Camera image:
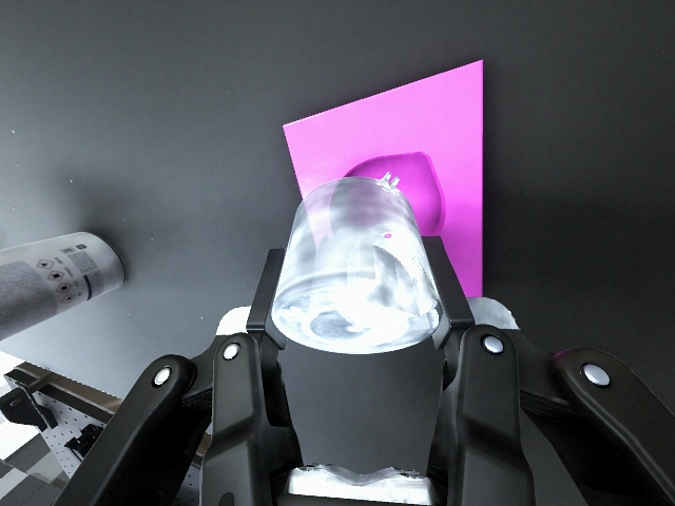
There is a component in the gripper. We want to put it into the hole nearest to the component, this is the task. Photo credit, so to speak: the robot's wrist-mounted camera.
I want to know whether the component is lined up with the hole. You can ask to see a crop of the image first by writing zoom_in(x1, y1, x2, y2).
zoom_in(240, 90, 530, 380)
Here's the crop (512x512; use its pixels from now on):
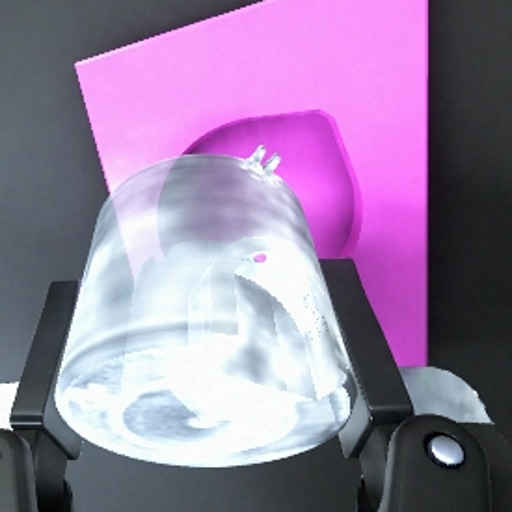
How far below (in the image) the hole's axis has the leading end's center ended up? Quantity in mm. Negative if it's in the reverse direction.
4.4
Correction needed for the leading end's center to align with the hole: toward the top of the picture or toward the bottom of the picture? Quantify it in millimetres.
Up, 4.4 mm
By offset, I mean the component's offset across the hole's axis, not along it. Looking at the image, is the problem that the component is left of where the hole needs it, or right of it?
It's left of it.
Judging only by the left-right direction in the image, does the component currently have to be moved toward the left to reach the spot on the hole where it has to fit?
No
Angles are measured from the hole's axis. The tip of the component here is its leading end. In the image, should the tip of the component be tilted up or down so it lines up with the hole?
down
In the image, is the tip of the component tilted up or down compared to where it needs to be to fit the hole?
up
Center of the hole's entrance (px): (258, 219)
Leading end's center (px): (203, 244)
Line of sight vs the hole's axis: 12°
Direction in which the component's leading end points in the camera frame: [0.03, -0.75, 0.66]
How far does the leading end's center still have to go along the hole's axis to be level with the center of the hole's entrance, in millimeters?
Unclear when looking along the axis: about 11 to 25 mm. A look from the side would help.
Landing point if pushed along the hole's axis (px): (210, 231)
